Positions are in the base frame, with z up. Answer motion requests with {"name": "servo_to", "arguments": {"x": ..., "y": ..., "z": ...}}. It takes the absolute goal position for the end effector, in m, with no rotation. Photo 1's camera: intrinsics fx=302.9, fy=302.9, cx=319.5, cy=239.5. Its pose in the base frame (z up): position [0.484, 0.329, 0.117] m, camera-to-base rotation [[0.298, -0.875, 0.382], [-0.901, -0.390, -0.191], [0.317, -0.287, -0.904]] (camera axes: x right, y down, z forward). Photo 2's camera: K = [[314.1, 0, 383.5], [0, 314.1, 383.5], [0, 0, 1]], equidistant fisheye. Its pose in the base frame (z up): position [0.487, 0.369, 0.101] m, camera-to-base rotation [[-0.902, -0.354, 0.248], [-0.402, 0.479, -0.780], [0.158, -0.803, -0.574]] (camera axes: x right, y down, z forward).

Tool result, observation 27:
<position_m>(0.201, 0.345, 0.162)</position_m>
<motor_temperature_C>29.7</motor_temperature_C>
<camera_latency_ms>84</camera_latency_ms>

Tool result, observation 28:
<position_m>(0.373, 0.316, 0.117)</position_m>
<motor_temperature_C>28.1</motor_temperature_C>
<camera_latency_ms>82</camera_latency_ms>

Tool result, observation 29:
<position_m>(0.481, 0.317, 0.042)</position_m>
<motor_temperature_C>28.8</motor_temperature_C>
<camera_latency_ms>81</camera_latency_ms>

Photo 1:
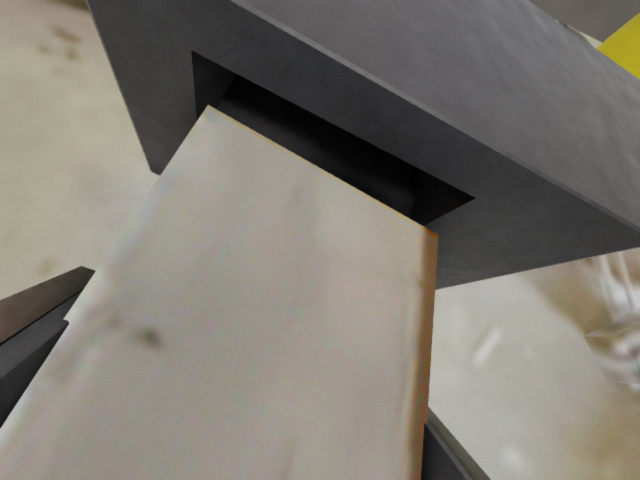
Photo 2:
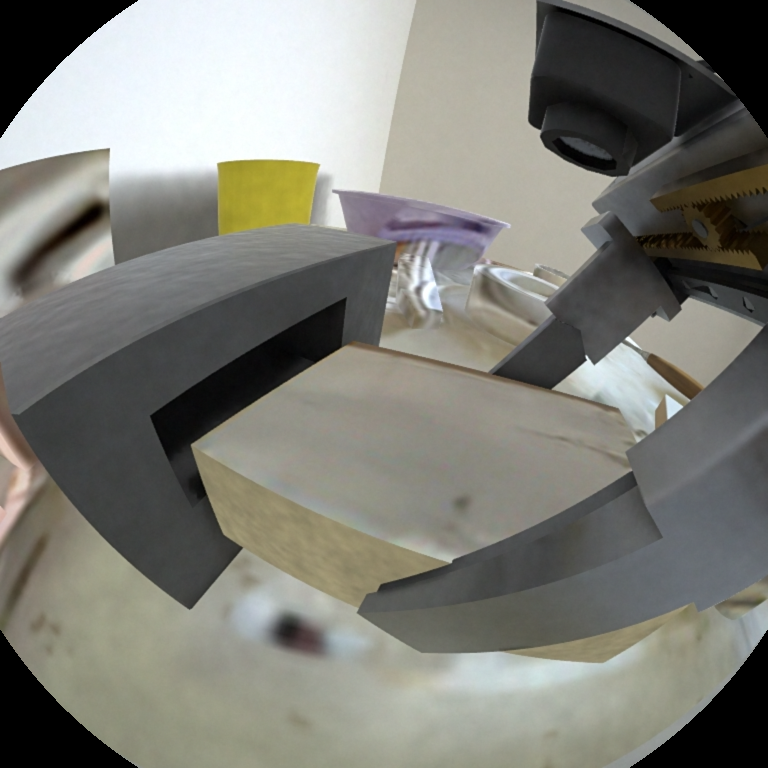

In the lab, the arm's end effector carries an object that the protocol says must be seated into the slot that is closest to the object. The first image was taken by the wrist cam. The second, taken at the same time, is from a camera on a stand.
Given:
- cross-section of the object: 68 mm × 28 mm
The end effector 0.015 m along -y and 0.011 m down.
{"name": "servo_to", "arguments": {"x": 0.481, "y": 0.302, "z": 0.031}}
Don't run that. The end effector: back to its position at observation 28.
{"name": "servo_to", "arguments": {"x": 0.373, "y": 0.316, "z": 0.117}}
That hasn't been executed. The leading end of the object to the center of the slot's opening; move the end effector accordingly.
{"name": "servo_to", "arguments": {"x": 0.486, "y": 0.319, "z": 0.054}}
